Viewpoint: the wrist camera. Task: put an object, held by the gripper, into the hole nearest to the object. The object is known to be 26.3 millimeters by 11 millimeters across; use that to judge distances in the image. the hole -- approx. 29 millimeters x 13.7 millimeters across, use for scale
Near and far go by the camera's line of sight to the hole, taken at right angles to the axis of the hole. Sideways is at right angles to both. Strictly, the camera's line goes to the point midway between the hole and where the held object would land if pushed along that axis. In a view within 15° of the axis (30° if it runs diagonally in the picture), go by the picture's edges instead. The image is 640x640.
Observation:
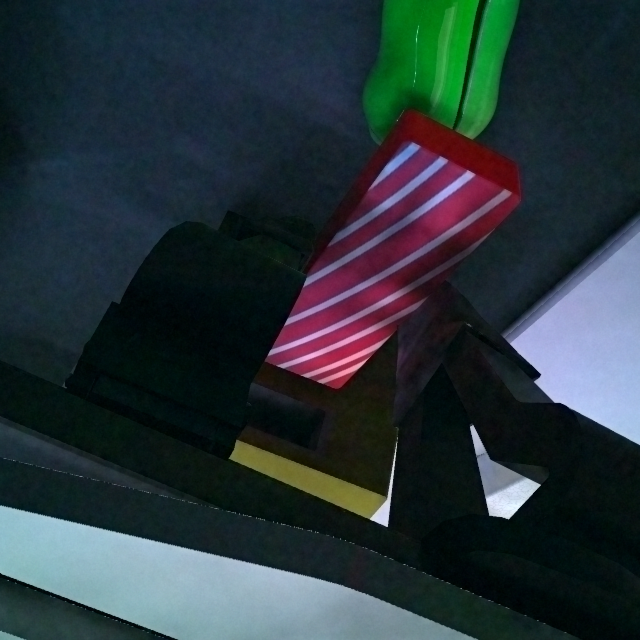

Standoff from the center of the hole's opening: 13.3 mm

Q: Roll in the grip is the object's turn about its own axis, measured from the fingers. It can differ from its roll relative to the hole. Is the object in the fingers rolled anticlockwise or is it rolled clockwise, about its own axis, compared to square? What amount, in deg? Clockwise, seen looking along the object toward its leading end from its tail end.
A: Anticlockwise, 6°

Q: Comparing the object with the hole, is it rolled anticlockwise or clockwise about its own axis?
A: Anticlockwise

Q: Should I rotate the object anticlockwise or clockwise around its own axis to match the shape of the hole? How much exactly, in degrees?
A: Clockwise, 6°
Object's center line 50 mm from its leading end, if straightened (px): (367, 222)
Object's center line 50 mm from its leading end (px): (394, 239)
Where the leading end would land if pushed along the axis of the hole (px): (282, 384)
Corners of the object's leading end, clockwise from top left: (255, 323), (342, 358), (338, 391), (247, 355)
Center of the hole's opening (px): (271, 411)

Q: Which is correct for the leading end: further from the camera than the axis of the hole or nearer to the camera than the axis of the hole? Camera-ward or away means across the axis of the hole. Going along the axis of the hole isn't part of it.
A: Further

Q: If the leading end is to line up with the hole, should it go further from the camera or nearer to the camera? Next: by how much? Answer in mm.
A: Nearer, 9.8 mm

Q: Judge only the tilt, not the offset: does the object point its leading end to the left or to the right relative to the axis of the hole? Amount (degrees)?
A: Left, 8°

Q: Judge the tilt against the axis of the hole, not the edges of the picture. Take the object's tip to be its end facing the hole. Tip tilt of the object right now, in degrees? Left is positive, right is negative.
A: +8°
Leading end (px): (296, 357)
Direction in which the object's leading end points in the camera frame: [-0.44, 0.54, 0.72]
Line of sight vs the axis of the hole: 36°

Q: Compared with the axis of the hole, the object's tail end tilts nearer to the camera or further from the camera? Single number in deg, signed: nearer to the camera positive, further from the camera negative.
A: 0

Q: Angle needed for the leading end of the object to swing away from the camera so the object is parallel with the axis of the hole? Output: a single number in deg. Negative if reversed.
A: 0
